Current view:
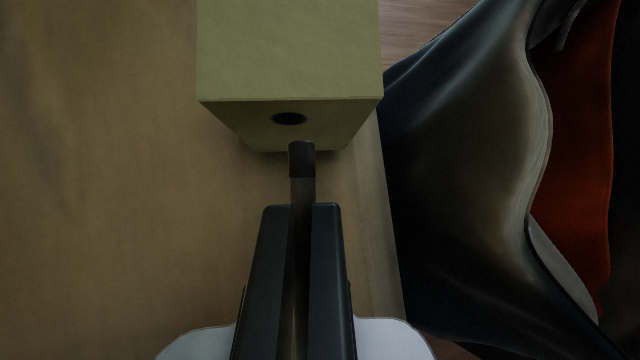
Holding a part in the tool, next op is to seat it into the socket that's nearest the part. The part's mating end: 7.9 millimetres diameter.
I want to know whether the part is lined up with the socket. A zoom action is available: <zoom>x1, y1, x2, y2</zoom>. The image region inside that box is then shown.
<zoom>140, 70, 380, 310</zoom>
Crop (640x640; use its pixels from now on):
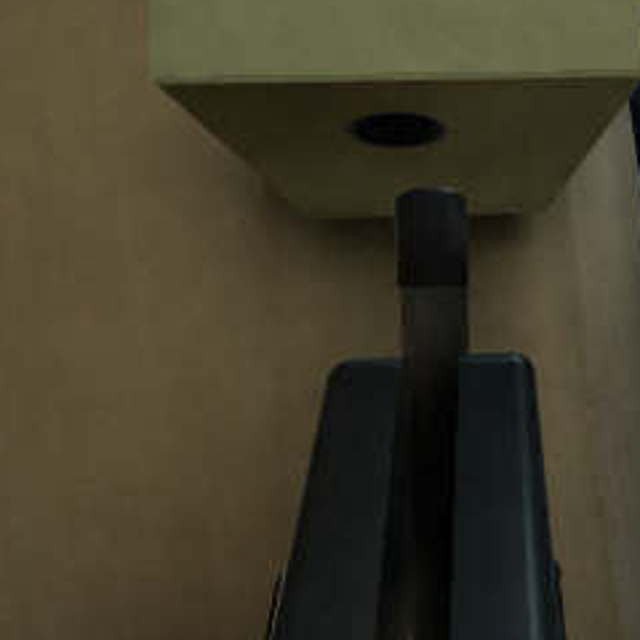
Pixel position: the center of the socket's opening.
x=397, y=131
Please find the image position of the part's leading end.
x=430, y=190
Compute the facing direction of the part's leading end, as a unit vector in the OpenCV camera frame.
[-0.03, -1.00, -0.05]
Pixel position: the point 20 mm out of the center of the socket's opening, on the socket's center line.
x=402, y=297
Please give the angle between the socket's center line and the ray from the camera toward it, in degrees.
70
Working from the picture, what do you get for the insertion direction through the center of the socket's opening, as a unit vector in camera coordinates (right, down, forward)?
[-0.04, -1.00, 0.08]
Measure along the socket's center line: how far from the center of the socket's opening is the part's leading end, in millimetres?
9.0 mm
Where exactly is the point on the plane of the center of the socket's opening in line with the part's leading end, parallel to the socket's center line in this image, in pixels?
x=427, y=110
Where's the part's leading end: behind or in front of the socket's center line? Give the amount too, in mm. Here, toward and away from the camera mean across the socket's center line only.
6.4 mm in front
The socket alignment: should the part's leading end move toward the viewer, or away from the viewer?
away
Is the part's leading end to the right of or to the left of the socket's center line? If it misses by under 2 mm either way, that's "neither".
right
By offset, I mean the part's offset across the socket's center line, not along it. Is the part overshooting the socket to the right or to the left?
right
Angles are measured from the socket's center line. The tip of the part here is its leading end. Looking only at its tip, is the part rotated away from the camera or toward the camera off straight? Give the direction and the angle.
Toward the camera, 8°
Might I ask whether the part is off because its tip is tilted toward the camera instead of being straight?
Yes
